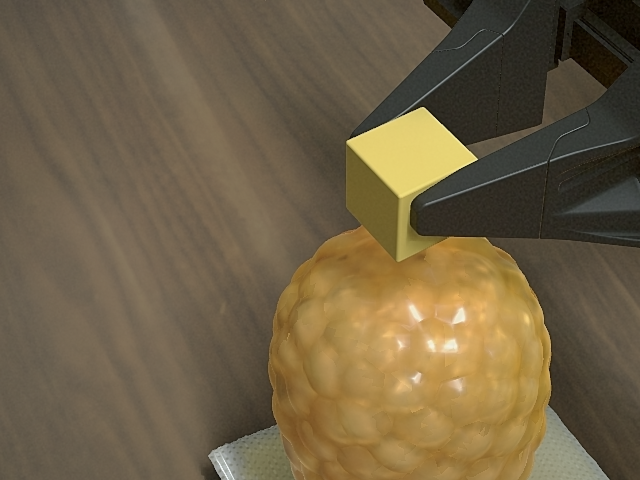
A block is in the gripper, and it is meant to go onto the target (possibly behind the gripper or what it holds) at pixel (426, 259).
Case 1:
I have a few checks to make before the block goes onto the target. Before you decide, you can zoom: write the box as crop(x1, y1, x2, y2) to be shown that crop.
crop(310, 120, 530, 340)
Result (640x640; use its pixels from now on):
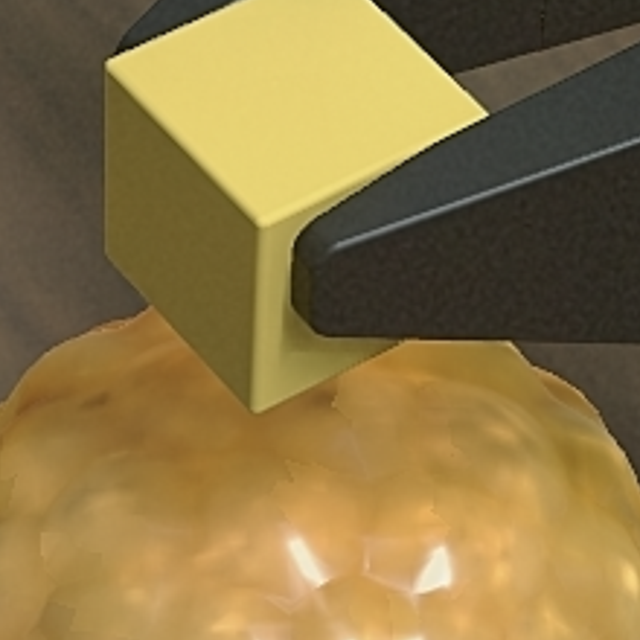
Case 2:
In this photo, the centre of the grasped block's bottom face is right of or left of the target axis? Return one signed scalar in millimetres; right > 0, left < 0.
-5
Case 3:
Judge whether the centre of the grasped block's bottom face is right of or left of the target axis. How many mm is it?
left, 5 mm
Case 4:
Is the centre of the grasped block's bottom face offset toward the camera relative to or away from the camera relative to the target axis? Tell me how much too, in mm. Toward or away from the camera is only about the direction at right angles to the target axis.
toward, 5 mm
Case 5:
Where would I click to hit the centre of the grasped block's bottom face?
(287, 282)
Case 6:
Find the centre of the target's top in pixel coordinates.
(338, 405)
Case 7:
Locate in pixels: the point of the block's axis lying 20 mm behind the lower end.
(294, 124)
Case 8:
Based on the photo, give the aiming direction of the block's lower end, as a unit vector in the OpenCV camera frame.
[0.01, 0.69, 0.73]
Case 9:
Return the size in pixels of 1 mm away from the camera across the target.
7.8
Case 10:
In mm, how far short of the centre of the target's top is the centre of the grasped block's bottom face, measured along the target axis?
22 mm
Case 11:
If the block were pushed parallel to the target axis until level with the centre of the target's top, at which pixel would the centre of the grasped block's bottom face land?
(283, 441)
